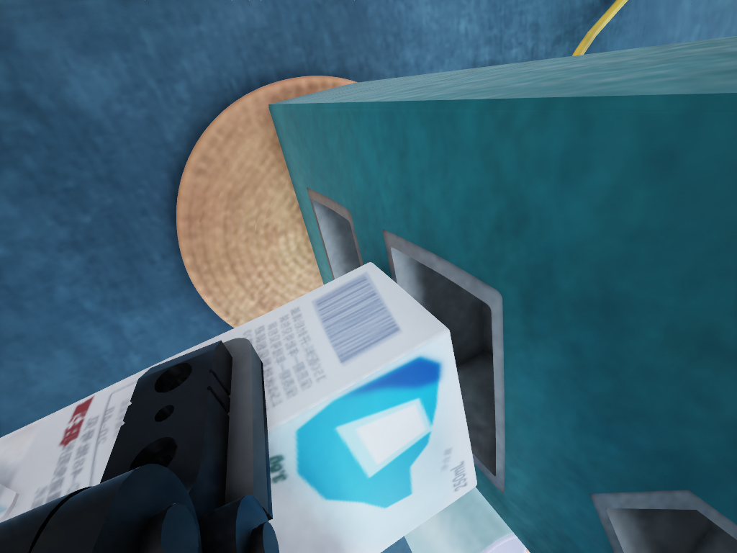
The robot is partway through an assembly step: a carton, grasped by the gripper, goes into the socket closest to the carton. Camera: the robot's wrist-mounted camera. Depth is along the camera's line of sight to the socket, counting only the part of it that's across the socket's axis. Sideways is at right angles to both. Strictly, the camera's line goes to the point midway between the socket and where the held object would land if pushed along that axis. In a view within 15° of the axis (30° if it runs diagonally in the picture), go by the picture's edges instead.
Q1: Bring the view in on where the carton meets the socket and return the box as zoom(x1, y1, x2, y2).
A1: zoom(130, 90, 560, 520)
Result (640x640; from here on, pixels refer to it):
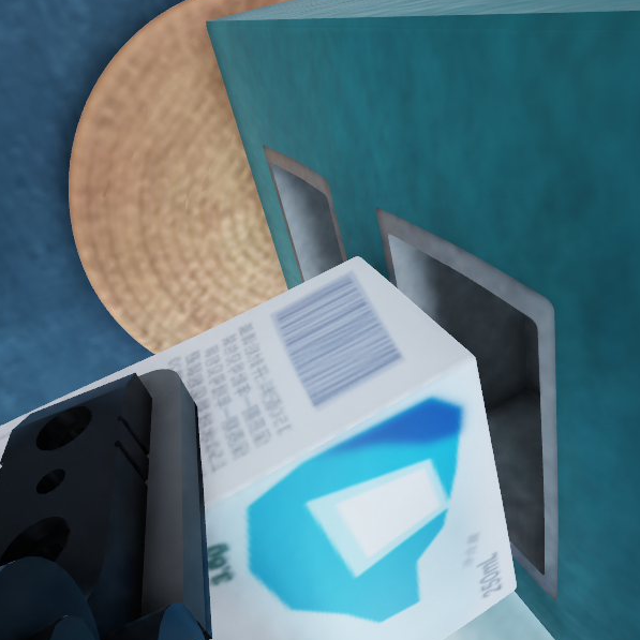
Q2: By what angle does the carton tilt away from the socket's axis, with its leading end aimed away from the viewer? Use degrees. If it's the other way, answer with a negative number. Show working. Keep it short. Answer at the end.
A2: If it were straight, the carton would be seen about 70° from end-on
It's seen about 75° from end-on
Its rear end leans 75 - 70 = 5° away from the viewer, so its leading end points toward the viewer
Answer: -5
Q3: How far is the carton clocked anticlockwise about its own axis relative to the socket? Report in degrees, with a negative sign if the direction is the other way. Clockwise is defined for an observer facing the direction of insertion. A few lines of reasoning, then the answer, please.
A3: Across its leading end, its midline runs from (392, 367) to (505, 495)
Matched to the socket, that would run from (392, 366) to (505, 496)
So it's rolled about 0°
Answer: 0
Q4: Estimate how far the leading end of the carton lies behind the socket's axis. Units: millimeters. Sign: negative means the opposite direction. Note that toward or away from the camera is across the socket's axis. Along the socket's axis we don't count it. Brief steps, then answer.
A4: Leading end at (439, 421), socket at (466, 405)
Gap along the axis ≈ 5.7 mm
Pushed straight in, it lands at (462, 407)
Its miss has a component of 4.4 px away from the viewer
Scale that way ≈ 1.9 px/mm
Offset = 4.4 / 1.9 = 2.3 mm
Answer: +2.3
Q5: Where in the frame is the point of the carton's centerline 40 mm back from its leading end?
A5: (256, 527)
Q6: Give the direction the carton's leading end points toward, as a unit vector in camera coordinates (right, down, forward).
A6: [0.88, -0.42, 0.24]
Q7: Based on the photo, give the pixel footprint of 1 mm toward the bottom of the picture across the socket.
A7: 5.2
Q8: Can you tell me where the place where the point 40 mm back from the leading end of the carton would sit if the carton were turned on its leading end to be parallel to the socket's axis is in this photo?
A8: (255, 530)
